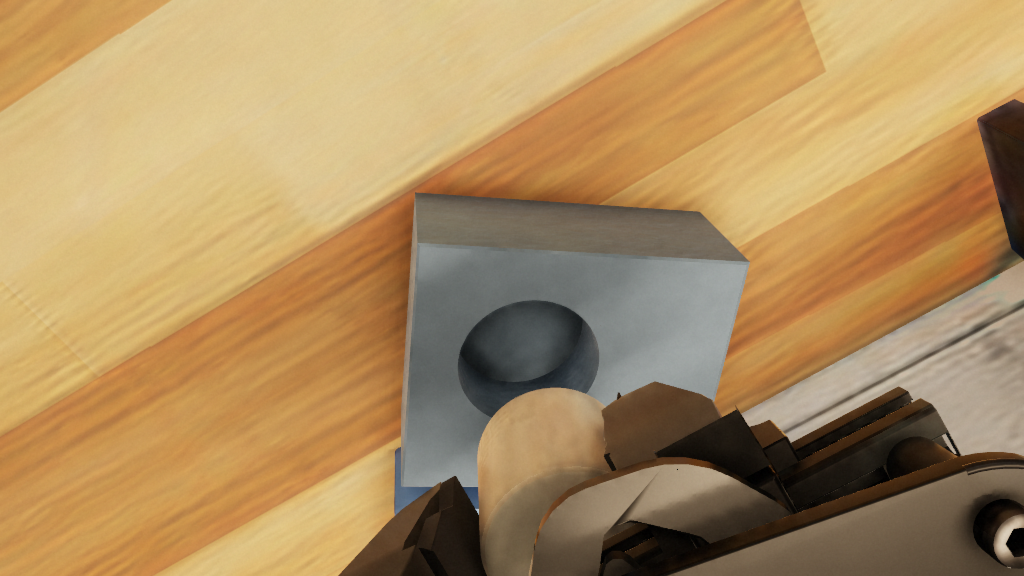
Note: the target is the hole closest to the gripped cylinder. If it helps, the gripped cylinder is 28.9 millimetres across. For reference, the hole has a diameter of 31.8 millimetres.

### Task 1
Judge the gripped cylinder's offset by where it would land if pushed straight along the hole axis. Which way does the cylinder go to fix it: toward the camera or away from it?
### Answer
Toward the camera, 4 mm.
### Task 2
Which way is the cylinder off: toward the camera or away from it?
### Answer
Away from the camera, 4 mm.
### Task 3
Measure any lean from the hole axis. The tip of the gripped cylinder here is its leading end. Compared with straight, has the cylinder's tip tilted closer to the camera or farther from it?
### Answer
Farther from the camera.
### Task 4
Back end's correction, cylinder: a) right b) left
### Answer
a
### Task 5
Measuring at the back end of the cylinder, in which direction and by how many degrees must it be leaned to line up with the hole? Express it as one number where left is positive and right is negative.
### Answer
-1.8°
